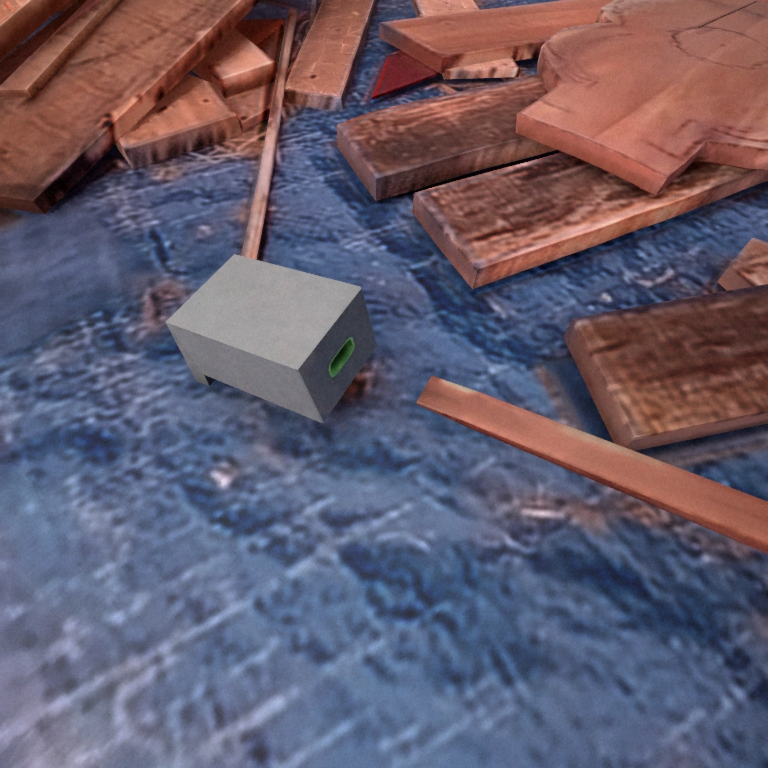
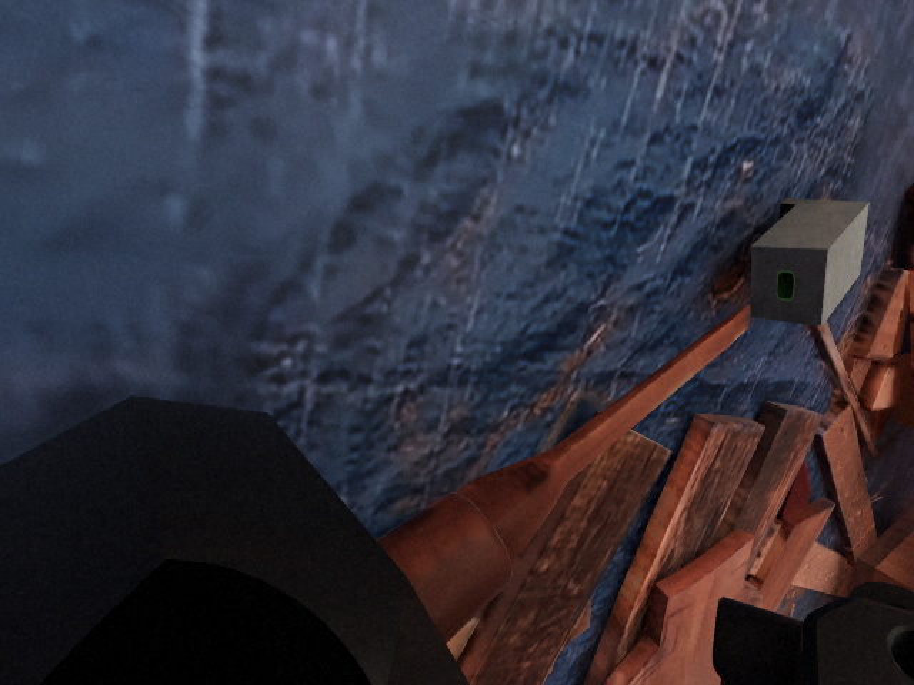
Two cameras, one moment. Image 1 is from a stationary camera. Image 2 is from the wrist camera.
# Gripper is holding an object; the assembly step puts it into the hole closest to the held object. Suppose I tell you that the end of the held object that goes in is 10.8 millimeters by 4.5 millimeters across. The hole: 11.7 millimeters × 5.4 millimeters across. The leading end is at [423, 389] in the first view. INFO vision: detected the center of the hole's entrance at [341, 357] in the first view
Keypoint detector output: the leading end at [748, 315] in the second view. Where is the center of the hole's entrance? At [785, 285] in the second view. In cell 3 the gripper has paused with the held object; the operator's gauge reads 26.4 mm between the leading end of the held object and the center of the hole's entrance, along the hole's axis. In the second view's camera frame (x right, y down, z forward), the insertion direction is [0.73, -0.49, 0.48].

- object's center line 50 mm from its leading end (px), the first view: [605, 464]
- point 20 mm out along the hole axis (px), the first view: [401, 376]
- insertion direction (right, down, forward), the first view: [-0.86, -0.30, 0.42]
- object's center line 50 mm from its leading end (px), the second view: [664, 379]
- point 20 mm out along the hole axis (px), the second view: [765, 307]
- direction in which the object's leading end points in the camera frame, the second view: [0.81, -0.46, 0.36]
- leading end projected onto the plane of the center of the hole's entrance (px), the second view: [775, 286]
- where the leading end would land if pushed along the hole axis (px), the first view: [345, 362]
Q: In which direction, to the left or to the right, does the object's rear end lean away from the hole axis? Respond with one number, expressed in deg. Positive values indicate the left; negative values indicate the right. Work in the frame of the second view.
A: 6.6
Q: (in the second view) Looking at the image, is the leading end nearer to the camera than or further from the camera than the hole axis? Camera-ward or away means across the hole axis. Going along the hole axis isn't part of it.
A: further
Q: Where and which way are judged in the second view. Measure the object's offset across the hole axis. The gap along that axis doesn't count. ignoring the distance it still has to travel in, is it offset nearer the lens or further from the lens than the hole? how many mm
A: further from the lens, 2 mm
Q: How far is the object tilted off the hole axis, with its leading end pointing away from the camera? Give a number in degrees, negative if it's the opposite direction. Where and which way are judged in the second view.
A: -5.0
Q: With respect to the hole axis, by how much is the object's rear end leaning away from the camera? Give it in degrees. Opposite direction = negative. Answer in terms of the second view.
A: 5.0
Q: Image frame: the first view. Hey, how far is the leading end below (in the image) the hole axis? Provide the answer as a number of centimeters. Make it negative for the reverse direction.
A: 0.1
